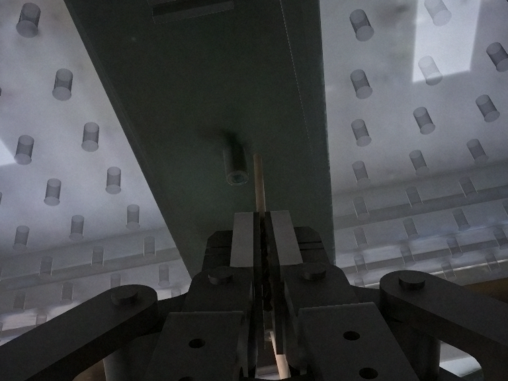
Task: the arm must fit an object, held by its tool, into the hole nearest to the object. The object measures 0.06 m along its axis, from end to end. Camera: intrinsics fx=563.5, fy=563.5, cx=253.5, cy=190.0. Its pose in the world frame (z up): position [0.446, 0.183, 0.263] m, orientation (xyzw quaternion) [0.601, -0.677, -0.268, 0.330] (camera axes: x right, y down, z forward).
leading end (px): (257, 155)
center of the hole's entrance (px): (237, 179)
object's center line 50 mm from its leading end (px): (265, 278)
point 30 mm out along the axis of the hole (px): (247, 249)
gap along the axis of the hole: 9.8 mm
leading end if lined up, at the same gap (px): (240, 200)
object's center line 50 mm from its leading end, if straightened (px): (282, 296)
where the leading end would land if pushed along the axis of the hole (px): (253, 133)

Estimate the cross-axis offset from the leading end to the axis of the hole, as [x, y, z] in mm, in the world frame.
[-21.1, 6.9, 0.0]

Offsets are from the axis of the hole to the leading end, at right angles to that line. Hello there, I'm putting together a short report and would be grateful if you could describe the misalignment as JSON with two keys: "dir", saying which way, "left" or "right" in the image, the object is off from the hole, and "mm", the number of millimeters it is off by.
{"dir": "right", "mm": 7.6}

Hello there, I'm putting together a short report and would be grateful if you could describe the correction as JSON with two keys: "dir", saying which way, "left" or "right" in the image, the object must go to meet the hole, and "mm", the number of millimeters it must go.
{"dir": "left", "mm": 7.6}

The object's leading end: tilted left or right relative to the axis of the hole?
right

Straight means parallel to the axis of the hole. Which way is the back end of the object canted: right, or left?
It's canted left.

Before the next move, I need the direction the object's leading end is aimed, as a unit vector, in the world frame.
[-0.16, -0.08, -0.98]

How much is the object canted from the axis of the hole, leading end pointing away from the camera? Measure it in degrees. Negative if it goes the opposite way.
10

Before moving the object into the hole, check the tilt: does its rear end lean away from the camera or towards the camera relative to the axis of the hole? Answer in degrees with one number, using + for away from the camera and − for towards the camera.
-10

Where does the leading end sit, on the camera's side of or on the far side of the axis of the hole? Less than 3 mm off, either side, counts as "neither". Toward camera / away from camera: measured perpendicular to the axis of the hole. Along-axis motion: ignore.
camera's side

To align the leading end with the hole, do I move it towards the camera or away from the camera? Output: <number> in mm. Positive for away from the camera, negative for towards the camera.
20.8

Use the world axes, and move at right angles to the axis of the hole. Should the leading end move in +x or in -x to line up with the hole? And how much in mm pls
-x, 21.1 mm

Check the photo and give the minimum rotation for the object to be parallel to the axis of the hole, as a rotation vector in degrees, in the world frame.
[4, -9, 0]
